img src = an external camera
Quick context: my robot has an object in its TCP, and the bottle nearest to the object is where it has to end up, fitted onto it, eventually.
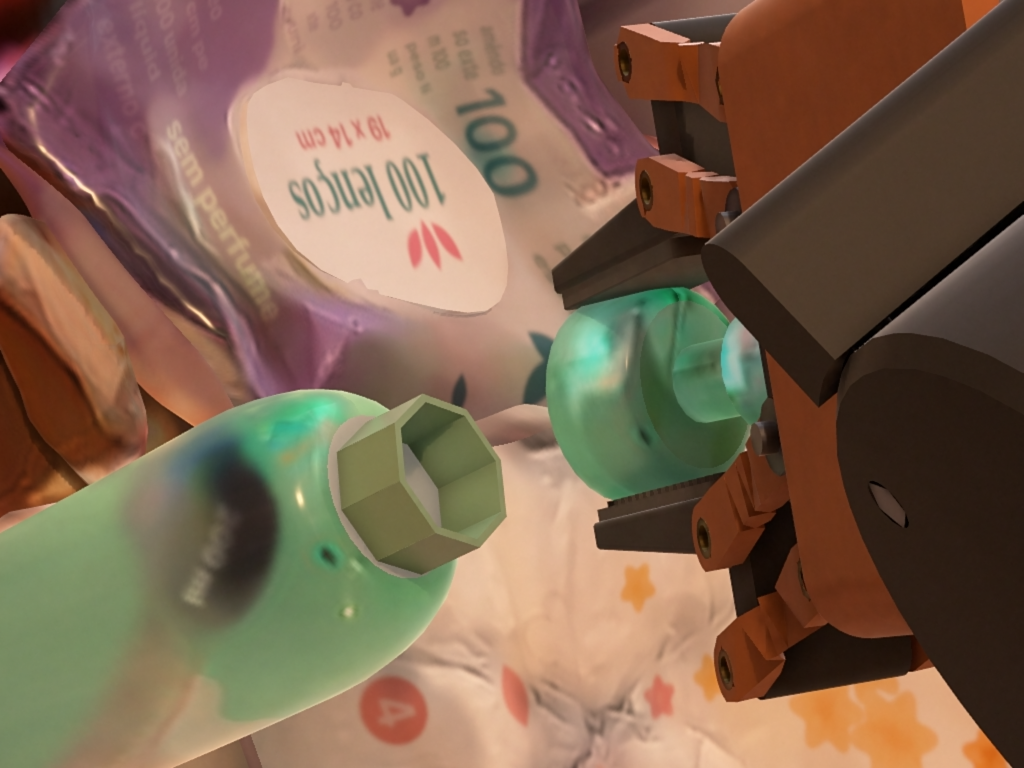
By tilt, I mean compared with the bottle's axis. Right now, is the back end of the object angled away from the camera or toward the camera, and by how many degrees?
Toward the camera, 6.3 degrees
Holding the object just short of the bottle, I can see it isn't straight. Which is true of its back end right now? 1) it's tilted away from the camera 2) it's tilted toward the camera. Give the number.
2
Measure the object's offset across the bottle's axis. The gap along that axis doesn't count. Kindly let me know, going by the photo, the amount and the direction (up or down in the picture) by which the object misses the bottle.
Down, 2 mm
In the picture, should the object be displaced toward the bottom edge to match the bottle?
No
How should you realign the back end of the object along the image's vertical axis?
Tilt it up
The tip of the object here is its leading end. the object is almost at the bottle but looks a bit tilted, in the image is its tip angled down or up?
its tip is angled up.
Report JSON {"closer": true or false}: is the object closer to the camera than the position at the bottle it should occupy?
{"closer": false}
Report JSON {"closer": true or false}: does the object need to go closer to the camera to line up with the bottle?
{"closer": true}
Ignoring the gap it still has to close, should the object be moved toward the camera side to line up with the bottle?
Yes
